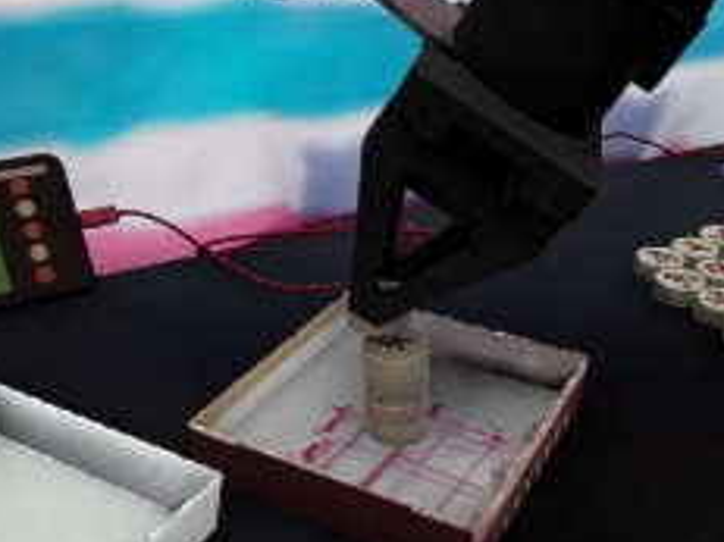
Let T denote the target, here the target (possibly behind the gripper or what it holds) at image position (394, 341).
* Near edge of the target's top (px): [394, 359]
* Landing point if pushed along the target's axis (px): [379, 331]

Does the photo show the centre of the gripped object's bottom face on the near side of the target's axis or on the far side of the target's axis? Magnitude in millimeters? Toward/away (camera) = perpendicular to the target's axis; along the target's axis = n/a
Unclear from this view: somewhere between 2.0 mm to the near side and 9.0 mm to the far side. A closer look or another angle would help.
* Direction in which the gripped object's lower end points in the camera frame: [-0.02, 0.84, 0.55]

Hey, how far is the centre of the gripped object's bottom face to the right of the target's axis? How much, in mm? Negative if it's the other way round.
-6.2
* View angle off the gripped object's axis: 59.3 degrees
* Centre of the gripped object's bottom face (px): [379, 318]
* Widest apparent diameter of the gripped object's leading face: 66 px
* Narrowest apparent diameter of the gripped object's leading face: 34 px
